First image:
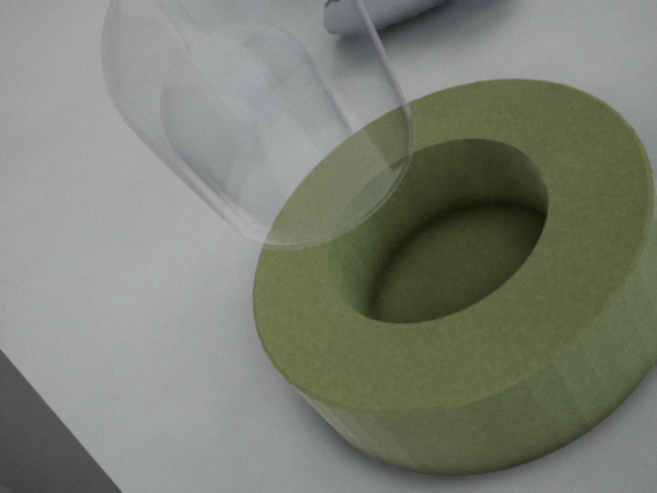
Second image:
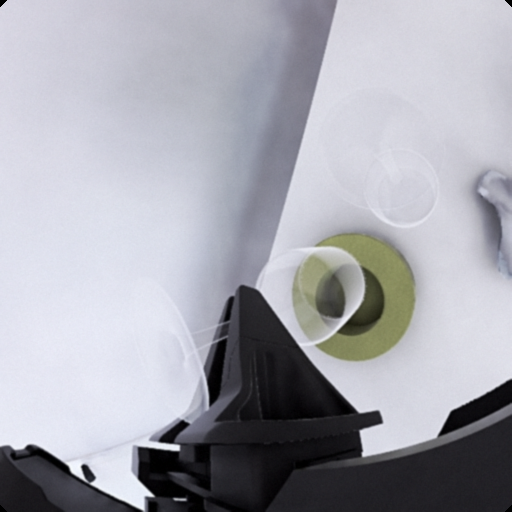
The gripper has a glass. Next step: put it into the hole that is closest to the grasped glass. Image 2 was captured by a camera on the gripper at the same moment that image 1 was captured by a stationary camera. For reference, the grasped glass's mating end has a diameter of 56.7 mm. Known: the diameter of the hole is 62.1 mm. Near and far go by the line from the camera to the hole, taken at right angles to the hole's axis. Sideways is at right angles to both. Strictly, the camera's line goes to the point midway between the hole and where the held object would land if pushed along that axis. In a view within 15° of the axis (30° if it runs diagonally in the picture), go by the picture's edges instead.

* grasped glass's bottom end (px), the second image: (331, 283)
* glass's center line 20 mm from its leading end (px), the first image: (279, 109)
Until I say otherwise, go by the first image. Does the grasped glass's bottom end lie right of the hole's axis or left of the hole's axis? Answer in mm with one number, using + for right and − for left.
-16
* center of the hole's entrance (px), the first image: (431, 224)
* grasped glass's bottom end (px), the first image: (316, 162)
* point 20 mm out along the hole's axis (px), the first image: (401, 174)
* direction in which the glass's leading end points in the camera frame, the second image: [0.68, -0.12, 0.72]
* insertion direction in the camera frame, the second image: [0.63, -0.05, 0.77]
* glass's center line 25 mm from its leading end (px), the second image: (314, 291)
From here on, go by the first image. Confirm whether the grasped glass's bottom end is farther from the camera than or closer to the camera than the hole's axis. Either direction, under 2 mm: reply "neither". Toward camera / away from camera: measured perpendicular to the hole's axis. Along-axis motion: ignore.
farther
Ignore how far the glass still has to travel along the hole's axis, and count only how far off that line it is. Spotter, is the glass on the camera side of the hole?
No
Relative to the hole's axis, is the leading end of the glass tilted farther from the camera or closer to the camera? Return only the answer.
farther
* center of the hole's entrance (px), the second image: (348, 300)
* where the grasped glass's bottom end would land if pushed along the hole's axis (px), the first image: (367, 235)
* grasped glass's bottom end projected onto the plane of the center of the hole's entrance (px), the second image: (344, 278)
